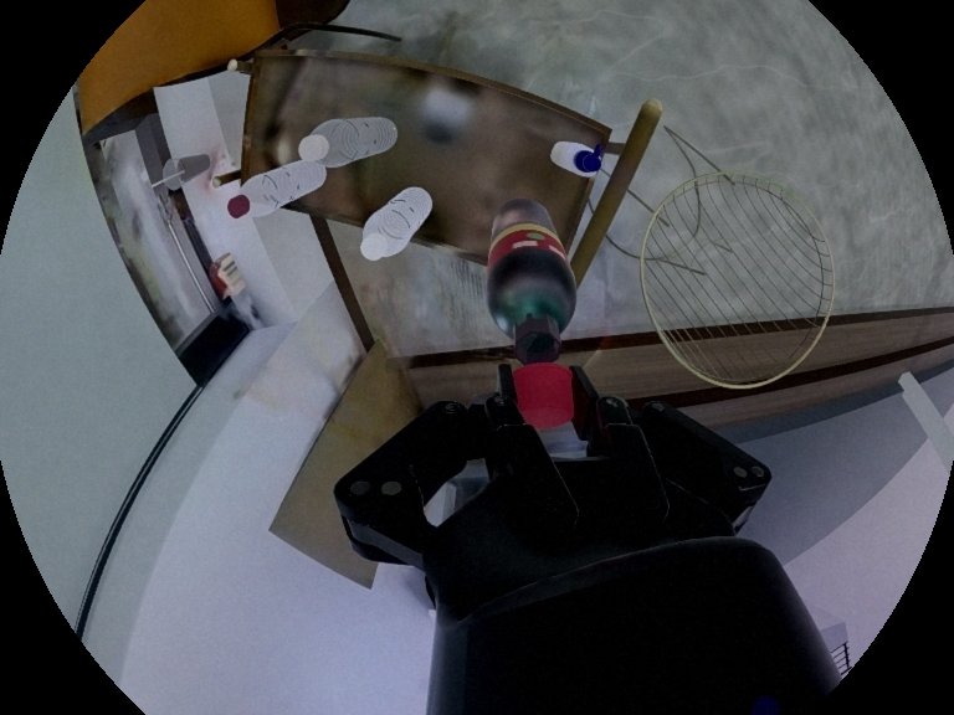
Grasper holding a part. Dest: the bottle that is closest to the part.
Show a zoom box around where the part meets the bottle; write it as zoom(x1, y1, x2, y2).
zoom(490, 300, 620, 430)
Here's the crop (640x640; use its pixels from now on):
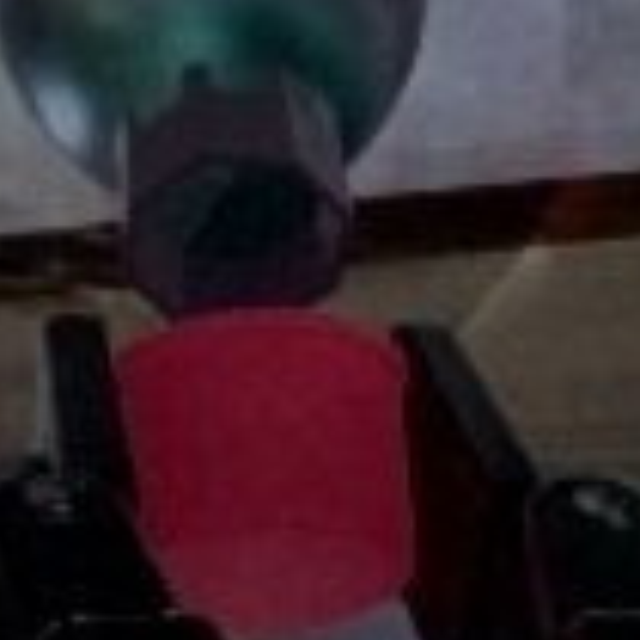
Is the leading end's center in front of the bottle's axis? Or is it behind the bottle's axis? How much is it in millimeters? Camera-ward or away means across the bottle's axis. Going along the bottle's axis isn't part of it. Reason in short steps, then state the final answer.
Leading end at [250, 393], bottle at [235, 248]
Gap along the axis ≈ 17.1 mm
Pushed straight on, it lands at [238, 284]
Its miss has a component of 35.5 px away from the viewer
Scale that way ≈ 7.24 px/mm
Offset = 35.5 / 7.24 = 4.9 mm
=> Behind, 4.9 mm
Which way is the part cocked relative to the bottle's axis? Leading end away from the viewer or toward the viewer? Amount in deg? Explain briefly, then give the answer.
Leading end at [250, 393]
20 mm back along its center line: [262, 578]
If it were straight, that would be at [265, 543]
The difference has a component of 42.2 px away from the viewer
At about 6.95 px/mm, that's 42.2 / 6.95 = 6.1 mm
Its back end leans asin(6.1 / 20) = 18° that way, so its leading end points toward the viewer
=> Toward, 18 degrees
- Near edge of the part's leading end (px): [239, 307]
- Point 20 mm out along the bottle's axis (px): [249, 377]
